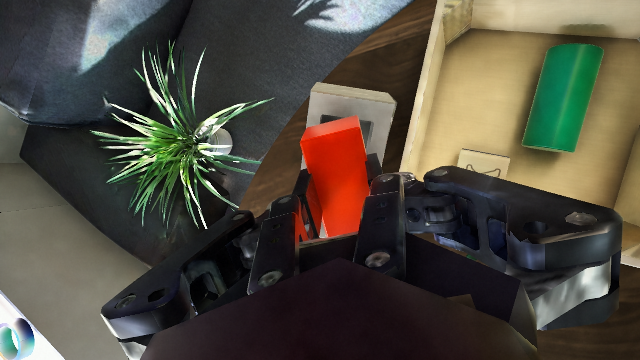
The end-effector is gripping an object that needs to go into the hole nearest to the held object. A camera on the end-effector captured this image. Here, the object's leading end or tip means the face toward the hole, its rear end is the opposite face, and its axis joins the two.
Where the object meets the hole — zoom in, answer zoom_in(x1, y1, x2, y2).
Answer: zoom_in(250, 40, 450, 240)
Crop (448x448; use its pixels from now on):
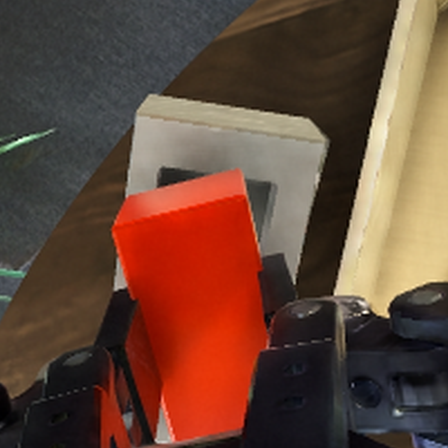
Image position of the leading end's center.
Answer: x=210, y=294
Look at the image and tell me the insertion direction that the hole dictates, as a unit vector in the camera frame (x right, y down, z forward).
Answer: [0.07, -0.37, 0.93]
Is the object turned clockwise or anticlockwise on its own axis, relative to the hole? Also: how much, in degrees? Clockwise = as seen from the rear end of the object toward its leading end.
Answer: anticlockwise, 23°
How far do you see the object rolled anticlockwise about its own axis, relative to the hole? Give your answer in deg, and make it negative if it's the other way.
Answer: 23
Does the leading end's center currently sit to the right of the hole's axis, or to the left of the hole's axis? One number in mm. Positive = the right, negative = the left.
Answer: 3
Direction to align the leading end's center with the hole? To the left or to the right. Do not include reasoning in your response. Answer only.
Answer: left
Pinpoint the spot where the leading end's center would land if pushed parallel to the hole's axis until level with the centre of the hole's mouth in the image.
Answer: x=210, y=280
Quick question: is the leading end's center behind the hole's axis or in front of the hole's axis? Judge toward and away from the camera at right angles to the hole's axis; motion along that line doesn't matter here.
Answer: in front
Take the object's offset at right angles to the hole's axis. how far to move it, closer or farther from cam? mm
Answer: farther, 2 mm
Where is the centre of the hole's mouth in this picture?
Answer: x=199, y=286
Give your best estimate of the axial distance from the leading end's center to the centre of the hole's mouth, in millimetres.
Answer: 11 mm
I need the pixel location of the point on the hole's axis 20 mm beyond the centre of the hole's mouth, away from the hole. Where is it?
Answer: x=197, y=314
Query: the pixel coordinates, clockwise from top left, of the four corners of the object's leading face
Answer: x=124, y=194, x=241, y=166, x=290, y=387, x=183, y=407
